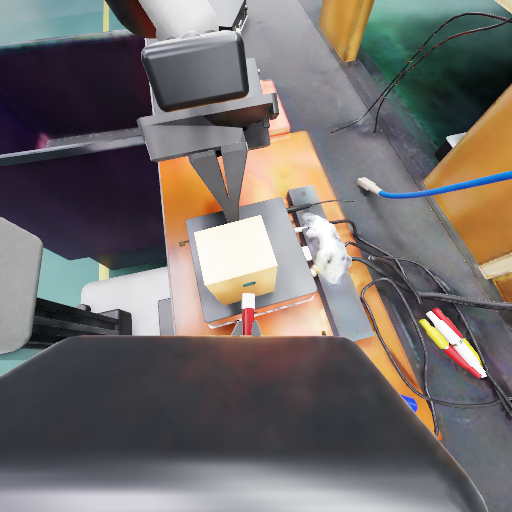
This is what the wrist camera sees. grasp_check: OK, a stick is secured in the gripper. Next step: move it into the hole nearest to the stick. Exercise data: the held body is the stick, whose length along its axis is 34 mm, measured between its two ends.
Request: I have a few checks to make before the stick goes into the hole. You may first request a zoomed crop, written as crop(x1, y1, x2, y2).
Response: crop(190, 270, 290, 370)
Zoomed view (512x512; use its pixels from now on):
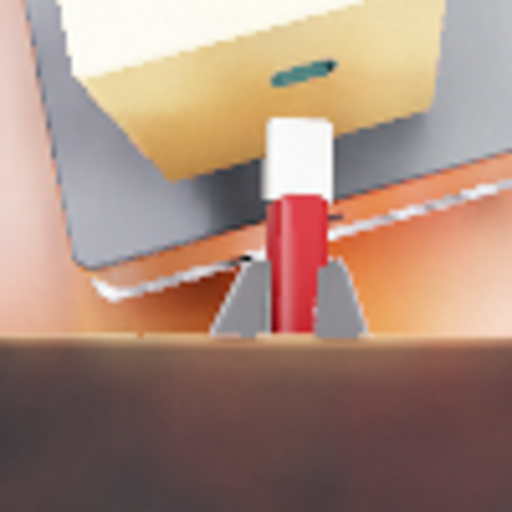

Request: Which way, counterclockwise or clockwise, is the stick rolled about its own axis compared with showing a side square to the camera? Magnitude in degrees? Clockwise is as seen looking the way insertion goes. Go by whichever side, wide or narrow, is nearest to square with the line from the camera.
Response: Can't tell exactly from this view: probably between 37° clockwise and 2° counterclockwise. I'd look again from closer, or from another side.

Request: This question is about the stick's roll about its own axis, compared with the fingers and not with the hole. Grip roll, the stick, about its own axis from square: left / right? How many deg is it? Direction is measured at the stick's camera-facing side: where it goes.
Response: Unclear from this view: somewhere between 10° left and 29° right. I'd look again from closer, or from another side.

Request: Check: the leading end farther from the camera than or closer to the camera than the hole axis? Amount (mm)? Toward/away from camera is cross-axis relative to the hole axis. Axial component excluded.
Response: Hard to tell from this view: somewhere between 13.0 mm closer and 2.0 mm closer. I'd look again from closer, or from another side.

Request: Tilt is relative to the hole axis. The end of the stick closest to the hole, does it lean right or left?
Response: It leans right.
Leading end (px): [298, 122]
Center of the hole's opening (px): [304, 73]
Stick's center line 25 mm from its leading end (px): [295, 321]
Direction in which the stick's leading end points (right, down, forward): [0.00, -0.92, 0.39]
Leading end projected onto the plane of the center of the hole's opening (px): [283, 66]
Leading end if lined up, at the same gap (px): [319, 127]
